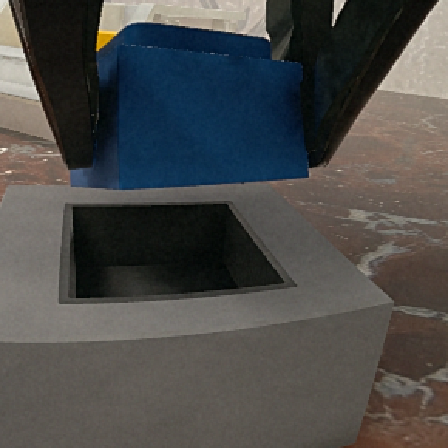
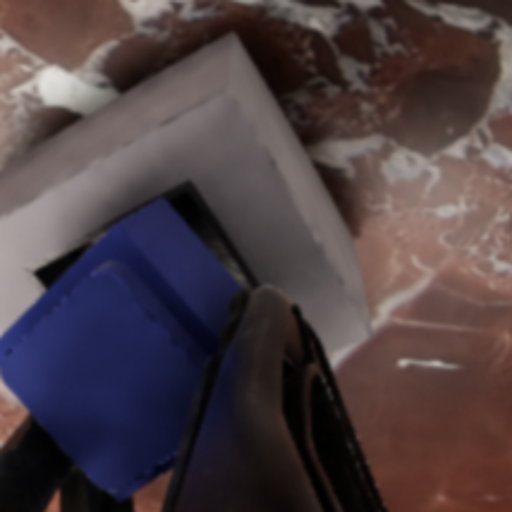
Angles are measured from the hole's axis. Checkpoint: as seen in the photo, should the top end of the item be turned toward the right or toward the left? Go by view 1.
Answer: right
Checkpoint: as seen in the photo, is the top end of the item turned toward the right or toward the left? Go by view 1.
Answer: left
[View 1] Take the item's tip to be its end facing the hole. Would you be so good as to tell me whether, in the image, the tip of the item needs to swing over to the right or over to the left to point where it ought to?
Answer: It needs to swing 6° over to the left.
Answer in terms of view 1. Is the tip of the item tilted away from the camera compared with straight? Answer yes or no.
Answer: no
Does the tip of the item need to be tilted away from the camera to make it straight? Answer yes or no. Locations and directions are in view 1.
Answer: yes
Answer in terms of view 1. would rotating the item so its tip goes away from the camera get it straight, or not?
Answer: yes
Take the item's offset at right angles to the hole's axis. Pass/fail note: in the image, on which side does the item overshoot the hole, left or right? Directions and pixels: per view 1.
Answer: Right
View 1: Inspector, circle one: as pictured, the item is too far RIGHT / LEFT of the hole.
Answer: Right
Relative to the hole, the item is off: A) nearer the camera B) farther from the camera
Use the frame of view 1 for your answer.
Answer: B
